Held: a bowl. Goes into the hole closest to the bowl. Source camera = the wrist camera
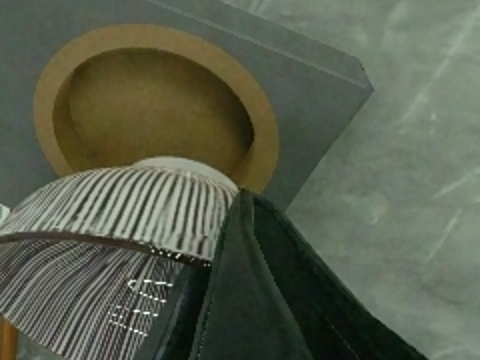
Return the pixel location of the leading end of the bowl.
(180, 200)

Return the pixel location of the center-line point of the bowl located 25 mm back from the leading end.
(166, 253)

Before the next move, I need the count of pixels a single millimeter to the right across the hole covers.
2.8

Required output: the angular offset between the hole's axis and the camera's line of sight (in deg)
39.8°

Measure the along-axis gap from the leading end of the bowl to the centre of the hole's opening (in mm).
2.9 mm

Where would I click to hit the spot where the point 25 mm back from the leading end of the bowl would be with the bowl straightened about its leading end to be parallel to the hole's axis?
(168, 249)

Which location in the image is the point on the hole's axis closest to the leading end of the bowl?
(148, 147)

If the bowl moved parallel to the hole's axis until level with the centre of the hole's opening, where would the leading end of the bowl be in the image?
(181, 195)

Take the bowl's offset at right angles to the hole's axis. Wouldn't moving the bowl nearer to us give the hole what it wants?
Yes

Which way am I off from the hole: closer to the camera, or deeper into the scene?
Deeper into the scene.

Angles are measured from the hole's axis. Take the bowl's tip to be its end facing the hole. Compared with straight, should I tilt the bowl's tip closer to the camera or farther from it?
Farther from the camera.

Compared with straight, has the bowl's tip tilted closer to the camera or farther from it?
Closer to the camera.

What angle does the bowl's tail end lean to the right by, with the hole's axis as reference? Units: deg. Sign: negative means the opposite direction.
-0.2

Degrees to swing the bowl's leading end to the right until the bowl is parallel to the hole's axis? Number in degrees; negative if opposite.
-0.2
